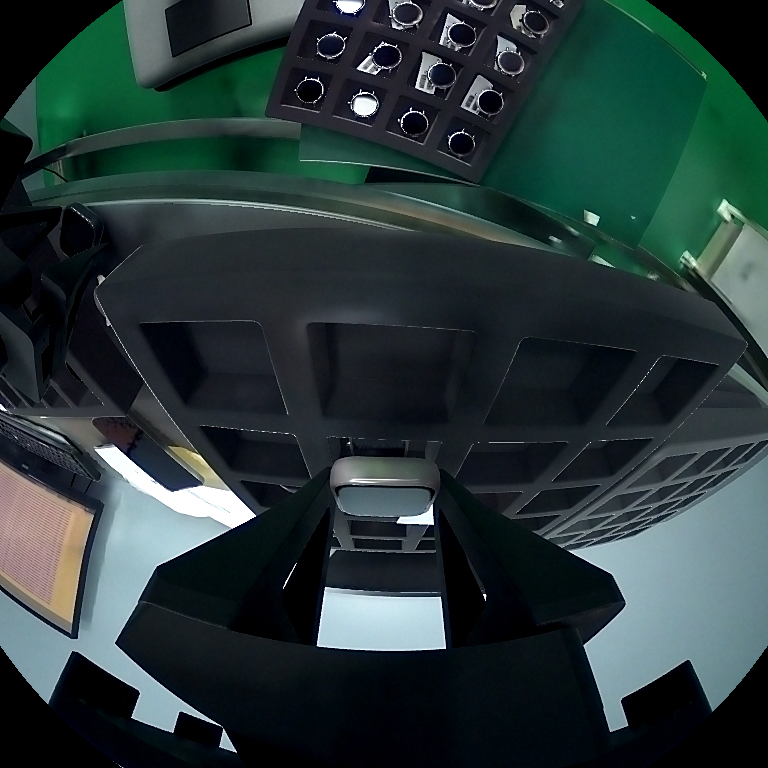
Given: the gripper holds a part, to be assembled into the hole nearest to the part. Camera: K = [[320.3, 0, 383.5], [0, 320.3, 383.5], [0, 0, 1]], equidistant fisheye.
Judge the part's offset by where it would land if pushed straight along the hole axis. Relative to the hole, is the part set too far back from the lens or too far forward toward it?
Too far back from the lens, 14.8 mm.

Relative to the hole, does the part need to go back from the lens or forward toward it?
Forward toward the lens, 14.8 mm.

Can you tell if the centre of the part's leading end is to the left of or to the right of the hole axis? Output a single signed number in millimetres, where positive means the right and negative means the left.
-0.5

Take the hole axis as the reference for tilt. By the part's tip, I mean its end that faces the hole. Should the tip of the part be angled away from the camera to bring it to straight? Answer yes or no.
yes
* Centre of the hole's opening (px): (389, 383)
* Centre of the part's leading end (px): (384, 475)
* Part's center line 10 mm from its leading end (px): (384, 500)
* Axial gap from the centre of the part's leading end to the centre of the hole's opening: 33.4 mm
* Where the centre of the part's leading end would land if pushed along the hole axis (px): (387, 405)
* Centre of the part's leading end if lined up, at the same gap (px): (386, 457)
